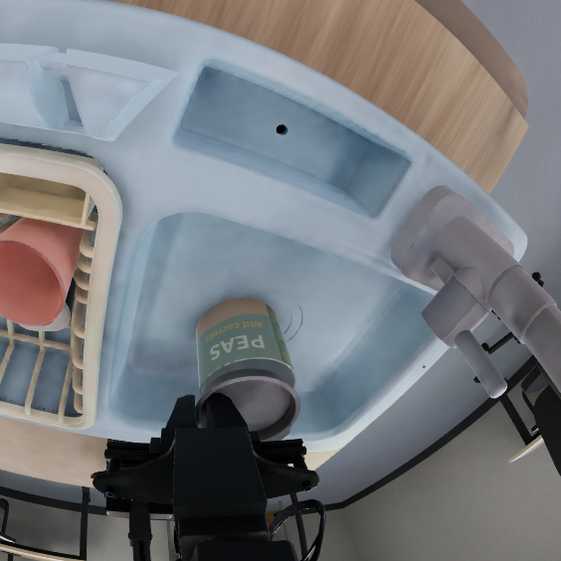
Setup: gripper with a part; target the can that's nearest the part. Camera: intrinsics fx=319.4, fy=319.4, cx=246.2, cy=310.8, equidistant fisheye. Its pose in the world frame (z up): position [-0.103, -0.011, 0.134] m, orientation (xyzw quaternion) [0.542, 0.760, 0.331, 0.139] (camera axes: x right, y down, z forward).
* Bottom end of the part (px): (246, 403)
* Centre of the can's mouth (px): (248, 389)
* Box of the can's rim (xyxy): [201, 358, 295, 413]
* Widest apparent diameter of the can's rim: 95 px
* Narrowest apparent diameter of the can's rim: 53 px
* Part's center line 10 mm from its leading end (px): (248, 414)
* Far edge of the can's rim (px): (252, 412)
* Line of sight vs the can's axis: 56°
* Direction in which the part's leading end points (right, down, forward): [-0.13, -0.51, 0.85]
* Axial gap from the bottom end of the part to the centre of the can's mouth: 6.7 mm
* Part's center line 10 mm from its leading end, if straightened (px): (248, 416)
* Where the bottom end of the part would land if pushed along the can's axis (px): (244, 394)

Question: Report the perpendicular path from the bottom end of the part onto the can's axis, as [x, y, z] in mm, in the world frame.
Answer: [-6.3, 0.5, 0.0]

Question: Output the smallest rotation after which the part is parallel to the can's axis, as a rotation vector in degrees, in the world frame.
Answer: [-5, 9, 0]

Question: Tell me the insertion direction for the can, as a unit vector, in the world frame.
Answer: [0.00, 0.00, -1.00]

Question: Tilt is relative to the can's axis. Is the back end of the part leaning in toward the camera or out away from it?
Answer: toward

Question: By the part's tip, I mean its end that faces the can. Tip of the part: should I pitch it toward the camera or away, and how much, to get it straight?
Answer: Toward, 11°

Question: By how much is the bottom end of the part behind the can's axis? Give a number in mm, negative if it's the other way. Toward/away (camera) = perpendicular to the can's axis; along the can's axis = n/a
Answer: 5.4

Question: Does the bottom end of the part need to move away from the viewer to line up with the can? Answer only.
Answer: No
